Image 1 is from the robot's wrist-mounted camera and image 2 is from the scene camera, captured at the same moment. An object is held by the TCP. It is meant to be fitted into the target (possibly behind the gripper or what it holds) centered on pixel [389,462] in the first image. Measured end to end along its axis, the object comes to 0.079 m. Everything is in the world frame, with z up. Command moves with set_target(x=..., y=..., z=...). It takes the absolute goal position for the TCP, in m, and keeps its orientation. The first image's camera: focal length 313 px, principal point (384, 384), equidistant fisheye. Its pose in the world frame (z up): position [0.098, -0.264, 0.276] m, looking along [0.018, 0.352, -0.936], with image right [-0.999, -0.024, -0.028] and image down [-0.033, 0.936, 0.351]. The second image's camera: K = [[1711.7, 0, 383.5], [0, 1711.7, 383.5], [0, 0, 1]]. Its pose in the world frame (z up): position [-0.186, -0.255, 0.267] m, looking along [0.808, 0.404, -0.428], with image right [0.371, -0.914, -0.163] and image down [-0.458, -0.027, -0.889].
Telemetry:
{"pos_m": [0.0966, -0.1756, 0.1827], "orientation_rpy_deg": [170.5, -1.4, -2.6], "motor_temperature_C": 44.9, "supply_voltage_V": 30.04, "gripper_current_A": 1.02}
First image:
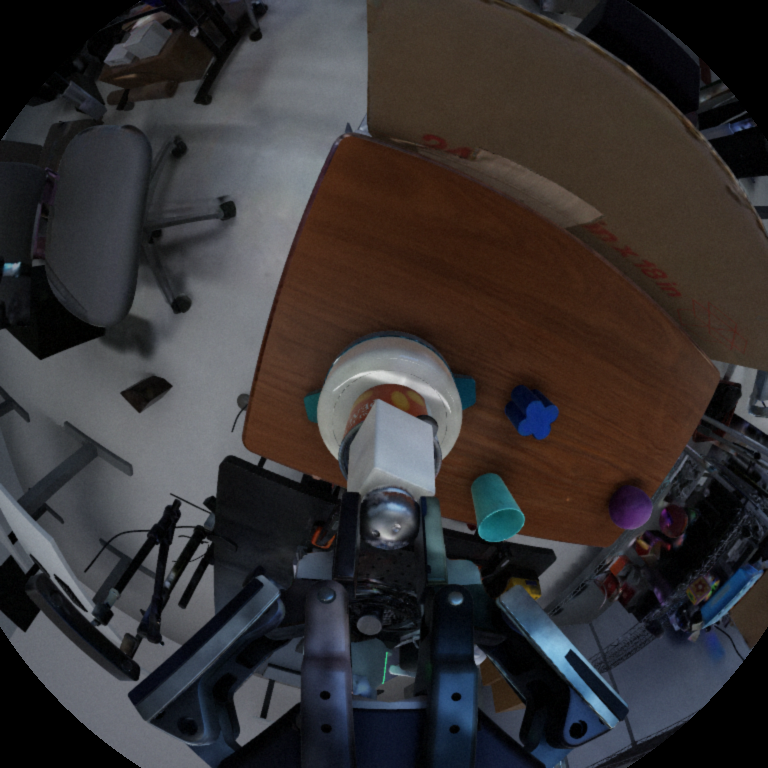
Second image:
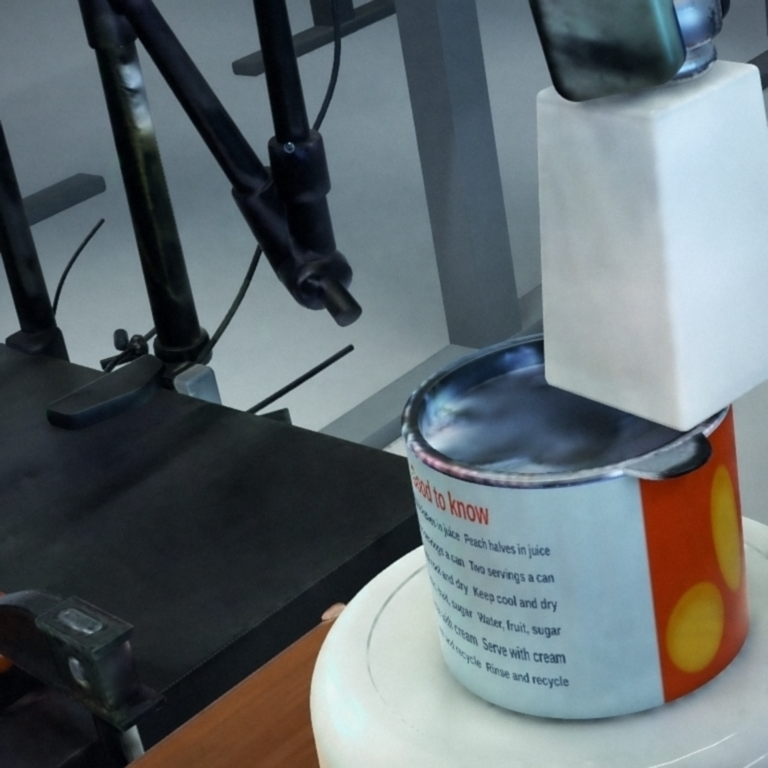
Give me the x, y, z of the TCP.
[0.0966, -0.1756, 0.1827]
